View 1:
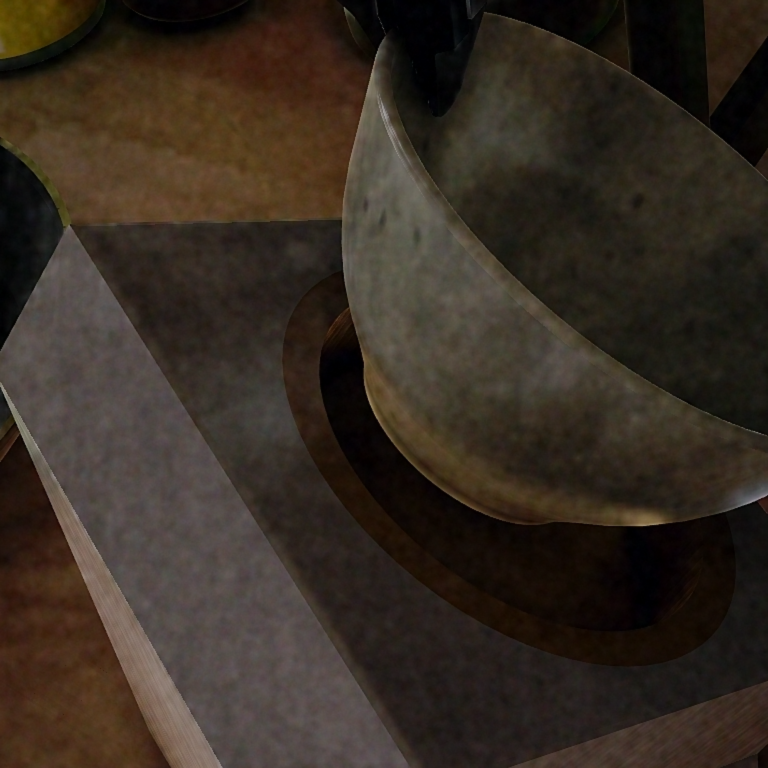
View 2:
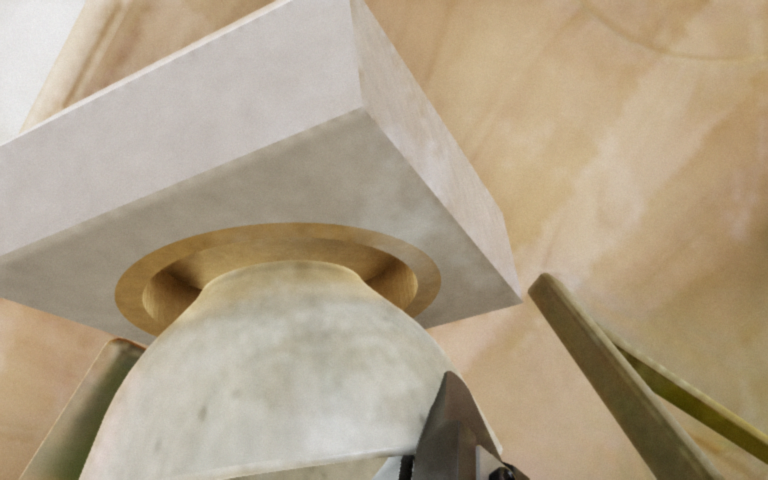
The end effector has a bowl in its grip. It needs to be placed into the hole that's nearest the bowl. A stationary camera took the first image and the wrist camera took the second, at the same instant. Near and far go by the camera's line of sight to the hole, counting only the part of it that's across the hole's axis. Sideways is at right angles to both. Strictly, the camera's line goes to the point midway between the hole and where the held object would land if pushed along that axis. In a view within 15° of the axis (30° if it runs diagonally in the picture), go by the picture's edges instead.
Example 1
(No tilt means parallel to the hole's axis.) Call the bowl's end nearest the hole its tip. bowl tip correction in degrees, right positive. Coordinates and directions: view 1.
2

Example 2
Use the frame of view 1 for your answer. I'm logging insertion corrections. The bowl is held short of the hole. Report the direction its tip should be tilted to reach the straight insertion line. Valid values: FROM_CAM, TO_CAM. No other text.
FROM_CAM

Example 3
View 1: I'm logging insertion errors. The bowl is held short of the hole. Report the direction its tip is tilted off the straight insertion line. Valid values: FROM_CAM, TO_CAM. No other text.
TO_CAM

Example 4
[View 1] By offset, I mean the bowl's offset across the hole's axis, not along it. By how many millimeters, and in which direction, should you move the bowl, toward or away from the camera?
6.2 mm away from the camera

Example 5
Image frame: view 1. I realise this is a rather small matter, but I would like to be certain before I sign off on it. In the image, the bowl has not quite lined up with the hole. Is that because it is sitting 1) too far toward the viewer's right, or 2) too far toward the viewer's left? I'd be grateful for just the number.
2
